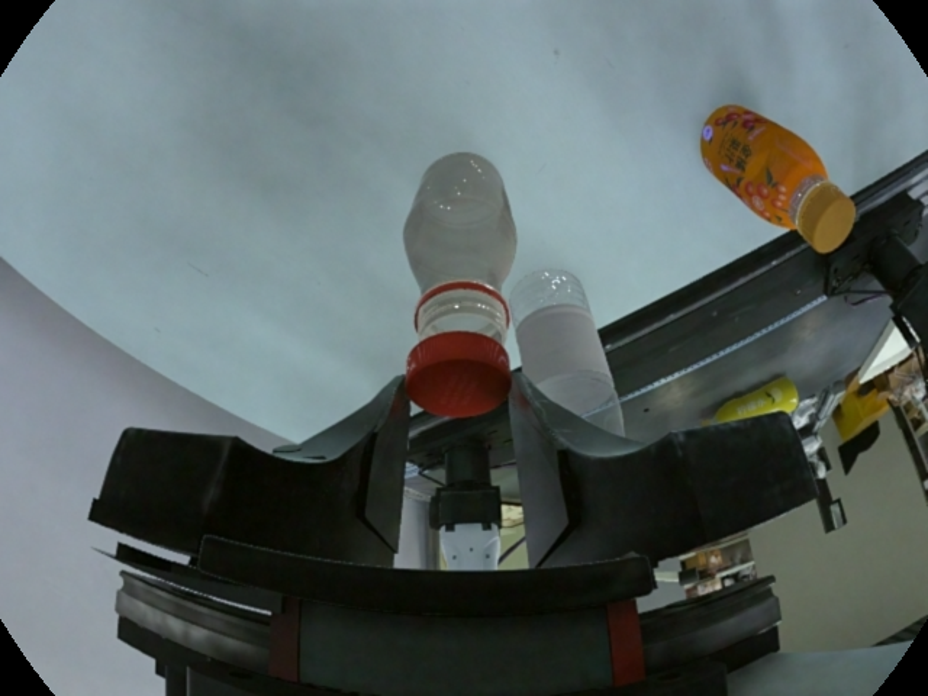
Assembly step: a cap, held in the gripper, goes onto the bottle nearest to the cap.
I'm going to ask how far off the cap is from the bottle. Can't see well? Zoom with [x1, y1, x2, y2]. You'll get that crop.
[370, 240, 530, 400]
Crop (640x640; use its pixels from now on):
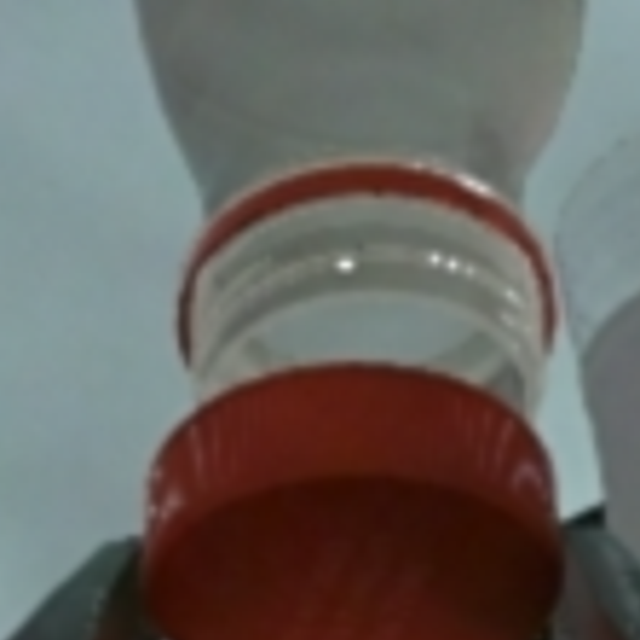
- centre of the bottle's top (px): (369, 413)
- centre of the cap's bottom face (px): (351, 503)
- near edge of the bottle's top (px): (367, 288)
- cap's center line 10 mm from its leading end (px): (353, 589)
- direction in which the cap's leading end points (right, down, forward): [-0.03, -0.76, 0.65]
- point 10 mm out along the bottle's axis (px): (372, 493)
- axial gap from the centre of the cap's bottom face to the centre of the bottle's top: 9.6 mm
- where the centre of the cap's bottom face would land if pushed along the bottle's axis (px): (349, 427)
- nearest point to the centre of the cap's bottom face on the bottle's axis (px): (372, 489)
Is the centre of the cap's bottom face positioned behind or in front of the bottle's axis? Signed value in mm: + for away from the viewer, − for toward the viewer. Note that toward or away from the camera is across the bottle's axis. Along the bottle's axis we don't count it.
2.2
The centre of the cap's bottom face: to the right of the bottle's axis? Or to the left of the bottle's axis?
left
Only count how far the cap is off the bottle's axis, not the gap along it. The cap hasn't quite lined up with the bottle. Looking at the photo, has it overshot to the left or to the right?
It has overshot to the left.
